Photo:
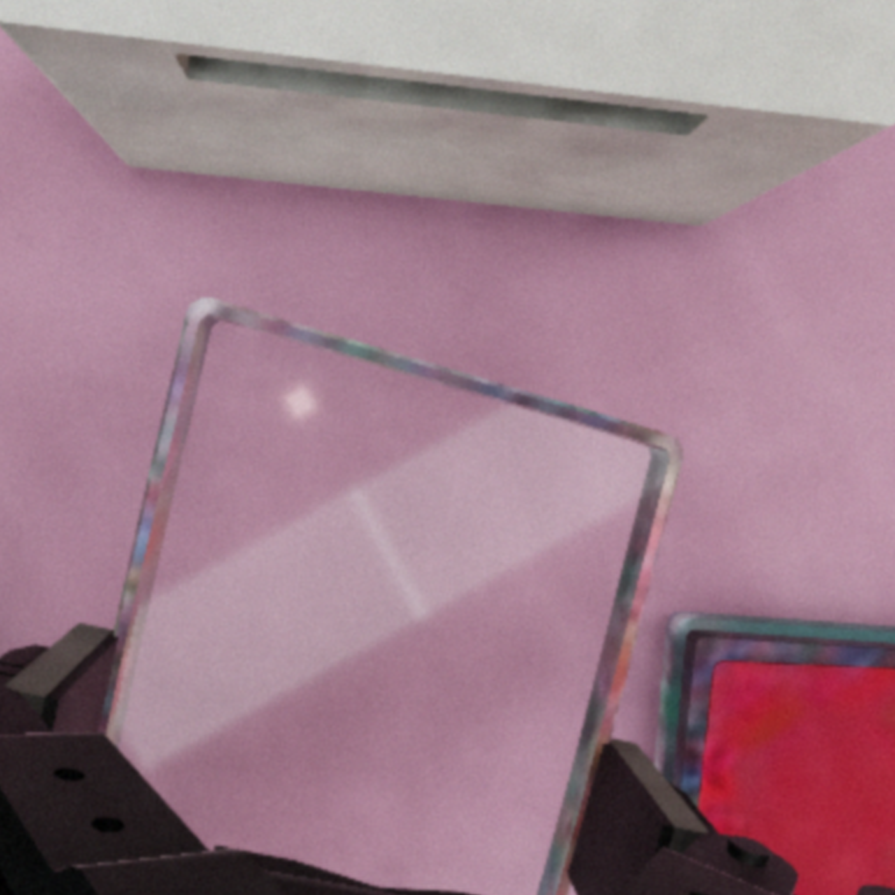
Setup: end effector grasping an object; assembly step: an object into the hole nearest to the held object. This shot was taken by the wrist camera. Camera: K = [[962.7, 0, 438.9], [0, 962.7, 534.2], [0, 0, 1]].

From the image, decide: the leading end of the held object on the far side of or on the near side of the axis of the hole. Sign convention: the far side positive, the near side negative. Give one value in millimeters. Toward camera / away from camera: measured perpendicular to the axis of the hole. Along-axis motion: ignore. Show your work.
Leading end at (446, 368), hole at (446, 97)
Gap along the axis ≈ 40.1 mm
Pushed straight in, it lands at (469, 91)
Its miss has a component of 7.3 px to the near side
Scale that way ≈ 2.25 px/mm
Offset = 7.3 / 2.25 = 3.2 mm
Answer: -3.2
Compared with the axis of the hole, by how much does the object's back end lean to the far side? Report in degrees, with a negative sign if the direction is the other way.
-1
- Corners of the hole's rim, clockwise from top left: (174, 53), (711, 115), (687, 135), (187, 79)
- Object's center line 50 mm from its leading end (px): (357, 679)
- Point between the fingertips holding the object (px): (351, 738)
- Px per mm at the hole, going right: 6.7
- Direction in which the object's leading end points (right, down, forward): [0.28, -0.96, -0.10]
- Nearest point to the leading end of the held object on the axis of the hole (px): (425, 367)
